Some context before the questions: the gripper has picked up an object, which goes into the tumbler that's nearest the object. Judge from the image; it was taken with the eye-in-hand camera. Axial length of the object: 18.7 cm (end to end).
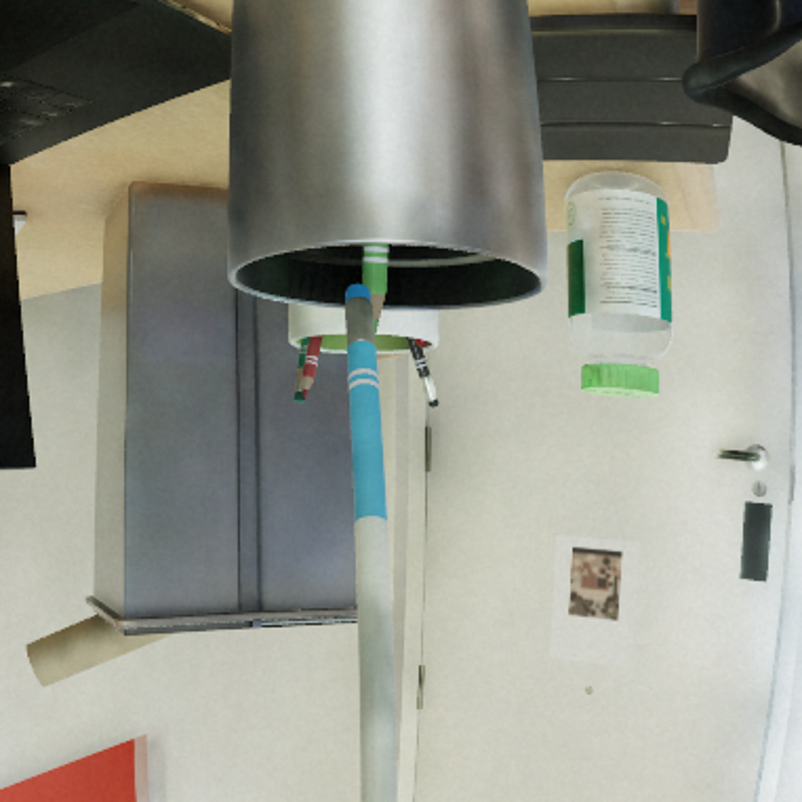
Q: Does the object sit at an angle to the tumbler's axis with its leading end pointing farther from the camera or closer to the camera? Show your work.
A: If it were straight, the object would be seen about 78° from end-on
It's seen about 46° from end-on
Its tail end leans 78 - 46 = 32° closer to the camera, so its leading end points farther from the camera
So: Farther

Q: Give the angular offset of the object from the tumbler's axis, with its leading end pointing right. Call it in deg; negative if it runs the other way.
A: -3

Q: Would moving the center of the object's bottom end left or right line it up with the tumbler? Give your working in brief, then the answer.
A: Leading end at (357, 289), tumbler at (387, 282)
Gap along the axis ≈ 2.2 mm
Pushed straight in, it lands at (357, 281)
Its miss has a component of 30.5 px left
Scale that way ≈ 4.04 px/mm
Offset = 30.5 / 4.04 = 7.5 mm
So: Right

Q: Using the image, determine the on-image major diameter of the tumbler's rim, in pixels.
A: 306

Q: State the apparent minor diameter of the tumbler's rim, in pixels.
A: 64

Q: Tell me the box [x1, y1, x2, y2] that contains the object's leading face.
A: [345, 281, 369, 298]

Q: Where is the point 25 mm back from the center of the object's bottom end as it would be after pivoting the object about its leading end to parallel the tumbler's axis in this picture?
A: (357, 386)

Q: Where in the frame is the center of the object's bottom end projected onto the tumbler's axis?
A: (387, 290)
